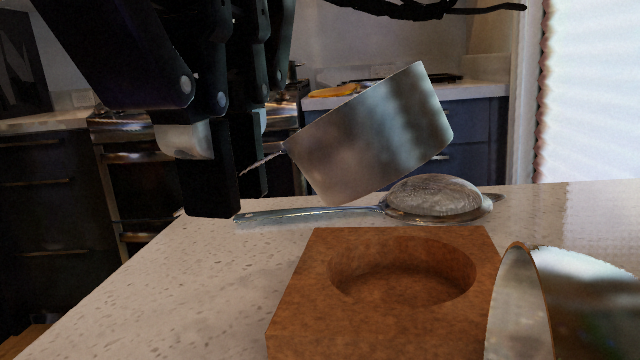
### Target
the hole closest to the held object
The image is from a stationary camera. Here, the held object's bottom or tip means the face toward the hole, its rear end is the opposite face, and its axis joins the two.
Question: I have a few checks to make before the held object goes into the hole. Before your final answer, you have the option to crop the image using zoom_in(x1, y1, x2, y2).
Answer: zoom_in(240, 30, 570, 360)
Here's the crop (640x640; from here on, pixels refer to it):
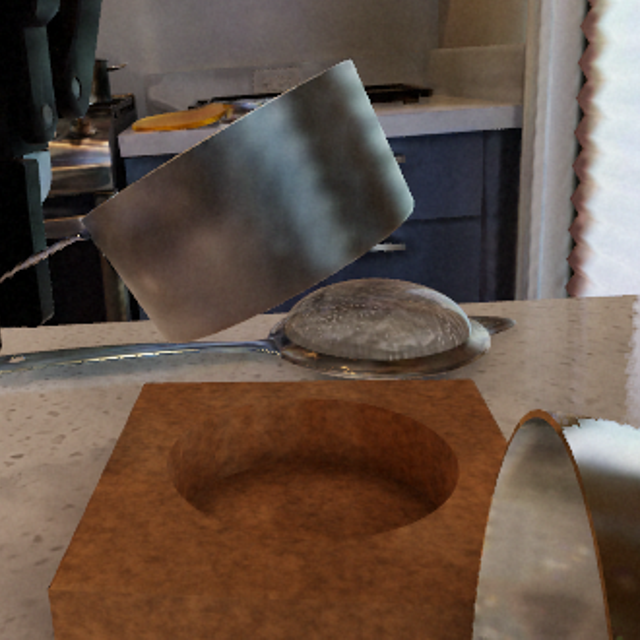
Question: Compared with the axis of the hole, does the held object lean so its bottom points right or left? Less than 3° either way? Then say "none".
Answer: Right
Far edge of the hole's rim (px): [303, 398]
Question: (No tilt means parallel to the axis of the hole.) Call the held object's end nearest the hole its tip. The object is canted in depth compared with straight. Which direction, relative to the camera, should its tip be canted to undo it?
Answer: Away from the camera
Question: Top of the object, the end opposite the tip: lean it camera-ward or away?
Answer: Camera-ward
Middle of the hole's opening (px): [307, 457]
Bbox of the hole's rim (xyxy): [166, 398, 458, 539]
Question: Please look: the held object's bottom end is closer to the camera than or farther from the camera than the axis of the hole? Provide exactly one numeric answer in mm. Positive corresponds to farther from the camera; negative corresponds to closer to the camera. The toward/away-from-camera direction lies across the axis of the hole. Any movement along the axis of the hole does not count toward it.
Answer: -3.0
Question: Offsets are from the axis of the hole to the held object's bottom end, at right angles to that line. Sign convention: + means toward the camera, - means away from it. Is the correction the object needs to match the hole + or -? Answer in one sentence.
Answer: The correction is -.
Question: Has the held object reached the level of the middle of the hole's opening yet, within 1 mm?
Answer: No
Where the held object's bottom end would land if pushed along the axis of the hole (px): [294, 464]
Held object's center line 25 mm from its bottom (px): [219, 155]
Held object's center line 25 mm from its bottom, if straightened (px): [281, 137]
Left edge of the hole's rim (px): [167, 457]
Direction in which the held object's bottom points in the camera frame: [0.50, 0.86, 0.08]
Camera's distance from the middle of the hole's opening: 16.3 cm
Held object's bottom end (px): [286, 274]
